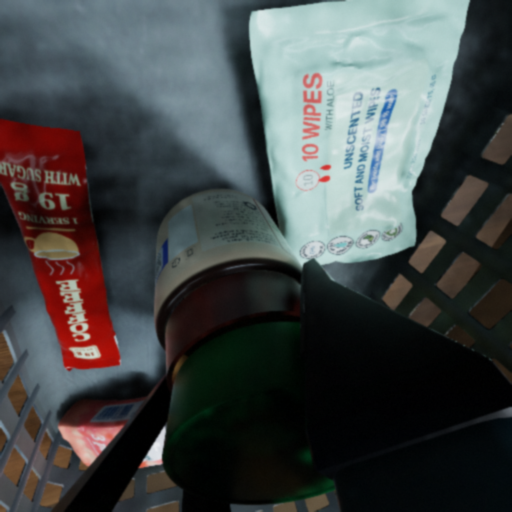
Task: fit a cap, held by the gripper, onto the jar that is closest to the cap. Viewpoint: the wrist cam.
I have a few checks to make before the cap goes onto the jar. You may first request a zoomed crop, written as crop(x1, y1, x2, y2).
crop(140, 202, 450, 512)
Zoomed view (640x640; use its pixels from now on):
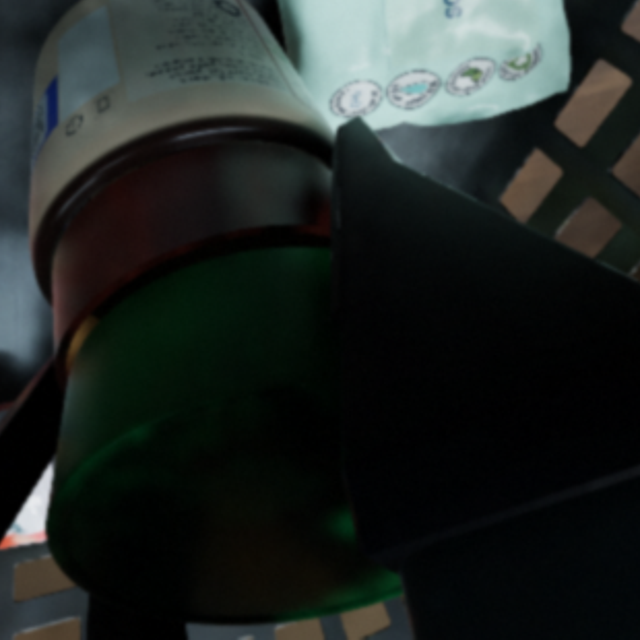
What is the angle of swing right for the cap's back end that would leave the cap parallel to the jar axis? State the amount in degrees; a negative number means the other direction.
9
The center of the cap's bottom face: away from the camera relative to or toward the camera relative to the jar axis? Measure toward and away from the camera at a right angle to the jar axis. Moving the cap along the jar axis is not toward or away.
Away
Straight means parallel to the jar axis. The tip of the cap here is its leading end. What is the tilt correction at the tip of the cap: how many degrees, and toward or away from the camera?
10° toward the camera
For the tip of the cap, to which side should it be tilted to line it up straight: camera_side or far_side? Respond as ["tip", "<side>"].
["tip", "camera_side"]
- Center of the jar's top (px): (233, 340)
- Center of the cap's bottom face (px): (272, 392)
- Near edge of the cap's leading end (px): (239, 251)
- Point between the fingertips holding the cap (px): (226, 248)
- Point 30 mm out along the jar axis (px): (289, 542)
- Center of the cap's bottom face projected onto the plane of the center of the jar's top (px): (257, 346)
